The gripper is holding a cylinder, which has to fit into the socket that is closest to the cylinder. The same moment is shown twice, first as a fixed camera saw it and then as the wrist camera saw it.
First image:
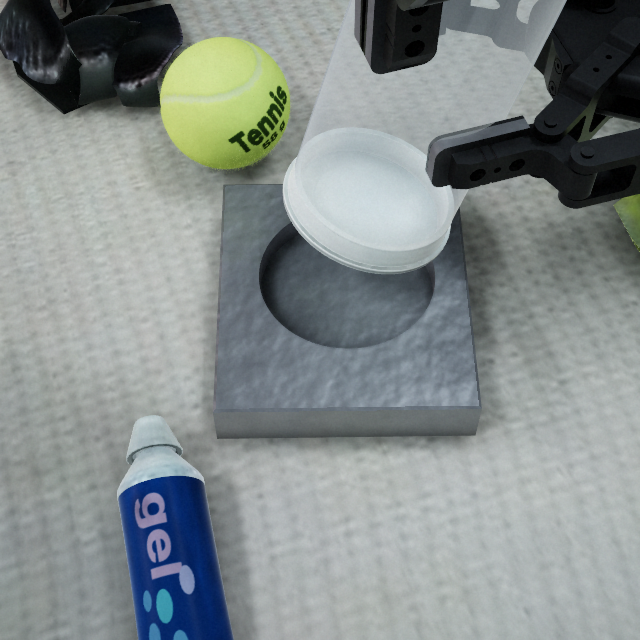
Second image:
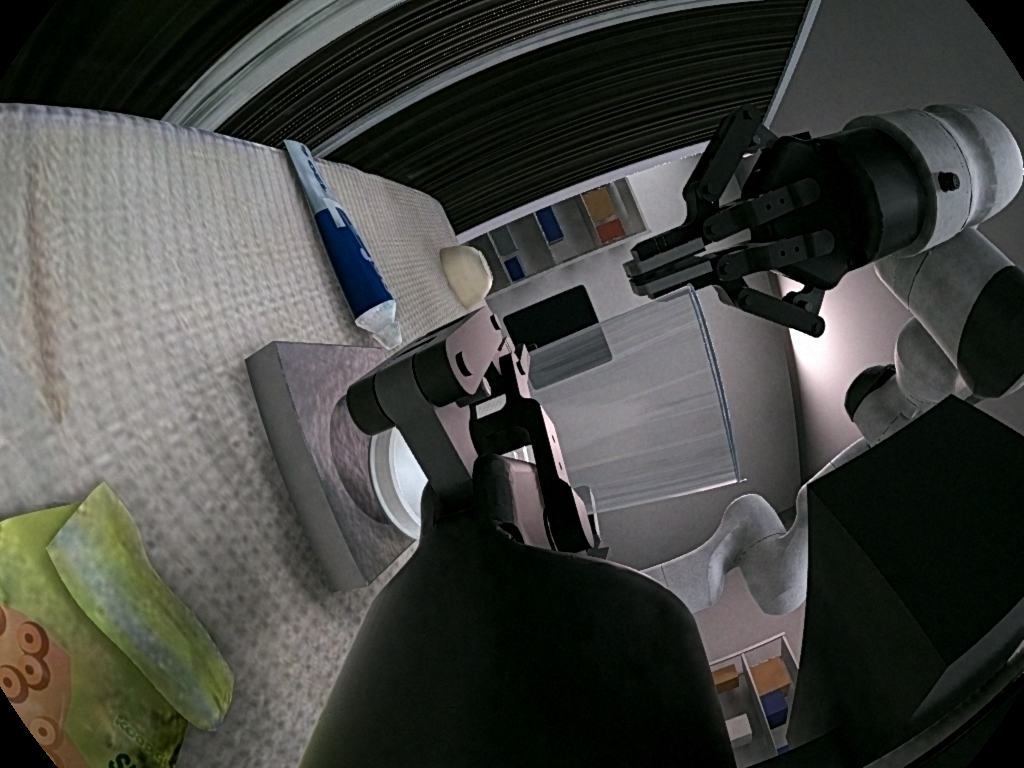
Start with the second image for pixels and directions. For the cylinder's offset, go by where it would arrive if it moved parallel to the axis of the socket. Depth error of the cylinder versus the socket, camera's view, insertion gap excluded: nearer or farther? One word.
nearer

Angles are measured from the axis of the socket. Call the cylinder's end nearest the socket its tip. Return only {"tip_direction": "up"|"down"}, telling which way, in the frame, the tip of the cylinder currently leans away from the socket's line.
{"tip_direction": "up"}

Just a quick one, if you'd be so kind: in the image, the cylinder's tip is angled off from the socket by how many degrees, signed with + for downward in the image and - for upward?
-4°

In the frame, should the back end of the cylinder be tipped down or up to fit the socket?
up

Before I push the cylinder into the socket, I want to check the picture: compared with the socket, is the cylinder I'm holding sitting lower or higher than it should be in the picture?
lower

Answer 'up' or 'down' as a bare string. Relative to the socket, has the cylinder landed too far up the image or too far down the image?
down

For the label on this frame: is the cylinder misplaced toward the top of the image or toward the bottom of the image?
Bottom

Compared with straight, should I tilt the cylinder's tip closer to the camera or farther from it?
Closer to the camera.

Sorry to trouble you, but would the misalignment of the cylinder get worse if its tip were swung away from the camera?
Yes

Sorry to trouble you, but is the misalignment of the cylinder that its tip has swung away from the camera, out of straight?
Yes
